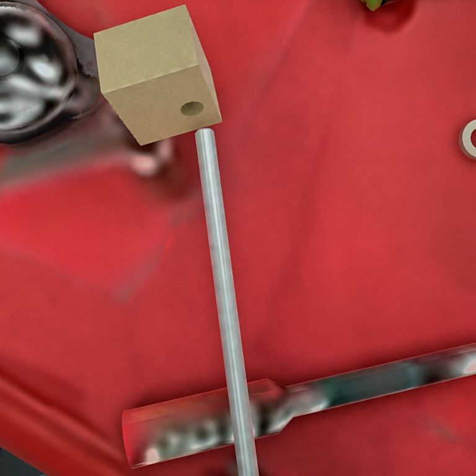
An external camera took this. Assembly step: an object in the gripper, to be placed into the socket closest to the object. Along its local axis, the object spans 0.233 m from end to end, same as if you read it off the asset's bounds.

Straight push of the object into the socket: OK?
No. Swing the object's back end 5° right and 17° to the near side, pivoting on its leading end. Shift the object 2.7 mm left and 0.8 mm to the near side. Then slide it straight in.
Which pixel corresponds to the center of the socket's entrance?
(192, 108)
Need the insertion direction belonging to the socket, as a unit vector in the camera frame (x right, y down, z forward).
[-0.20, -0.91, 0.37]
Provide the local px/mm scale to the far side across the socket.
1.6
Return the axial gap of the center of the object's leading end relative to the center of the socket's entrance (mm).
9.7 mm
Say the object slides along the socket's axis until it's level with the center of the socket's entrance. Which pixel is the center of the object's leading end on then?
(199, 108)
